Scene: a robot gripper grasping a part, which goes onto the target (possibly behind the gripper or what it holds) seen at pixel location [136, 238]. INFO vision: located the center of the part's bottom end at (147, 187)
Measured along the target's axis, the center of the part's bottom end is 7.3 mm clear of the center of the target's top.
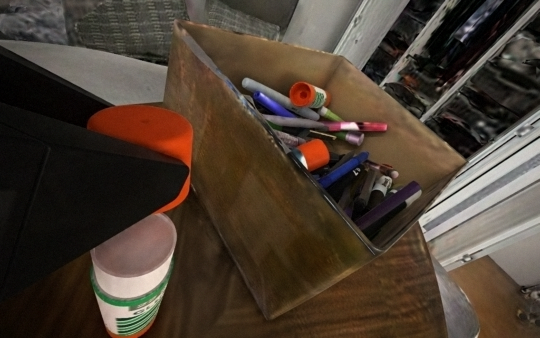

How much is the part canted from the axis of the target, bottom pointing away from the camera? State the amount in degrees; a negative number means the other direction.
-15

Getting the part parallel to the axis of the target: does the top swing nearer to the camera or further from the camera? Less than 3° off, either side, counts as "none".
nearer

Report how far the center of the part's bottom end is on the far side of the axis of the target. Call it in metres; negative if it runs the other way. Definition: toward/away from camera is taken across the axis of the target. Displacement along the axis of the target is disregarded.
0.0141

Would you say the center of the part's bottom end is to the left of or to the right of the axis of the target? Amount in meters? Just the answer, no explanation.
right, 0.0018 m

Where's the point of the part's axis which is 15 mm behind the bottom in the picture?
(145, 147)

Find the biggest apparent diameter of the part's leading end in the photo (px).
91 px

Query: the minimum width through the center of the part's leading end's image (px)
51 px

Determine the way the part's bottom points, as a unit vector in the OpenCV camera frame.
[-0.24, 0.82, 0.52]

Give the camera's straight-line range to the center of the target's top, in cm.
8.4 cm

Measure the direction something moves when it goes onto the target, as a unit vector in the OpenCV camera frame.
[-0.40, 0.65, 0.65]

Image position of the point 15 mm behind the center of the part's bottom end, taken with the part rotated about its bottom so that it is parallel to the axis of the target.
(150, 156)

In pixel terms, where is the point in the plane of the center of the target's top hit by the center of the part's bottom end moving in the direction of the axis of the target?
(146, 199)

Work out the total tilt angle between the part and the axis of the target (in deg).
16°
